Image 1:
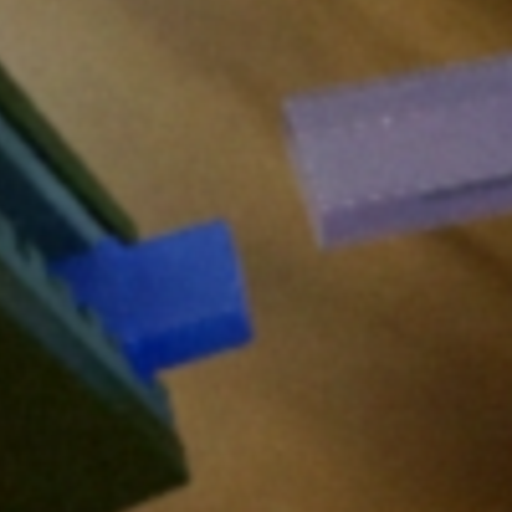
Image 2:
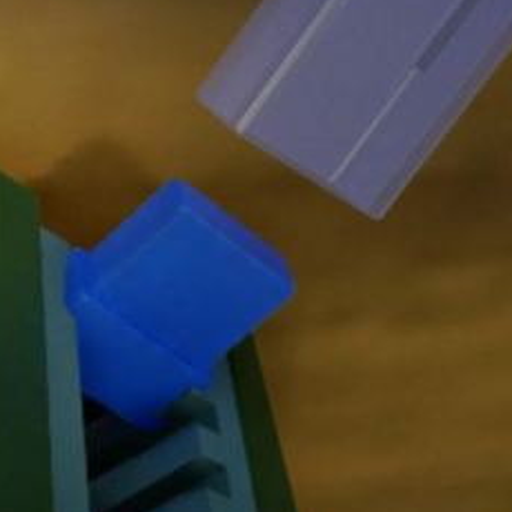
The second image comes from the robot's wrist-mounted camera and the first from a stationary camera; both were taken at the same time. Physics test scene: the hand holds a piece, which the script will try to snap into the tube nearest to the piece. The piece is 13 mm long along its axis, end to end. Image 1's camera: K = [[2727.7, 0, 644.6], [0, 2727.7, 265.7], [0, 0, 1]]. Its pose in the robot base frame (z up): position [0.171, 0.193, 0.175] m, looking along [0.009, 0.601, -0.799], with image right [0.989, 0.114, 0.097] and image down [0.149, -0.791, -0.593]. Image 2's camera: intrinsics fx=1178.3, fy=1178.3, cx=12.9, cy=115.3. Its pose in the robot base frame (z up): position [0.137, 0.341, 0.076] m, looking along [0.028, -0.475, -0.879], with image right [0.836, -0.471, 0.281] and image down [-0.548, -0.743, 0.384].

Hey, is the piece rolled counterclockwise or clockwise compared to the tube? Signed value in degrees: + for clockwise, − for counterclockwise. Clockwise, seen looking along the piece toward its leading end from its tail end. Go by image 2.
-8

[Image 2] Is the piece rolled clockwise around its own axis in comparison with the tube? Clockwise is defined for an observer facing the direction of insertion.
No

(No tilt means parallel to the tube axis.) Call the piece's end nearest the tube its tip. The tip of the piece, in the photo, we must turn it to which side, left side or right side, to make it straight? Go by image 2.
left

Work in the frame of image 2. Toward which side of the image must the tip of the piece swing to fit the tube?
Left

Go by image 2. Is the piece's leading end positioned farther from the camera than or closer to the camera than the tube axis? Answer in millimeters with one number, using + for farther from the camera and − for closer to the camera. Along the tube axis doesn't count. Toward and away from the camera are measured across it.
6

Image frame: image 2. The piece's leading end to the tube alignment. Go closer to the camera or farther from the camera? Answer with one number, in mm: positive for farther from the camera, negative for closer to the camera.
-6

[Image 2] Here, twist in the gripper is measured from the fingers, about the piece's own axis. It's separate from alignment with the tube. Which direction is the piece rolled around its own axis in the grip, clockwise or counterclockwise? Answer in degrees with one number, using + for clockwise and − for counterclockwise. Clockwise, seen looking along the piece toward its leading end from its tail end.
-7

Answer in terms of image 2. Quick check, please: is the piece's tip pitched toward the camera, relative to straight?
Yes
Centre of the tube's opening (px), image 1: (301, 173)
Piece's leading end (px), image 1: (239, 279)
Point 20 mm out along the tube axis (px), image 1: (2, 232)
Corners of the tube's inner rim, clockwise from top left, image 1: (284, 102), (319, 210), (319, 244), (284, 137)
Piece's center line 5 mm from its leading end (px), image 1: (168, 300)
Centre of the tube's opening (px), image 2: (286, 158)
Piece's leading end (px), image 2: (237, 232)
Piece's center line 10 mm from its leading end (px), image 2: (113, 342)
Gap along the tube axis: 5 mm
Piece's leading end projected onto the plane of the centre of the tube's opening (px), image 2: (295, 154)
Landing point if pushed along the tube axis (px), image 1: (317, 263)

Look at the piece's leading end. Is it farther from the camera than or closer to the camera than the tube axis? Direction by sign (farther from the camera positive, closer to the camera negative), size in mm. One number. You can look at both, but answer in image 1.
1

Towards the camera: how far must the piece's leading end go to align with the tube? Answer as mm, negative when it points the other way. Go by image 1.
1
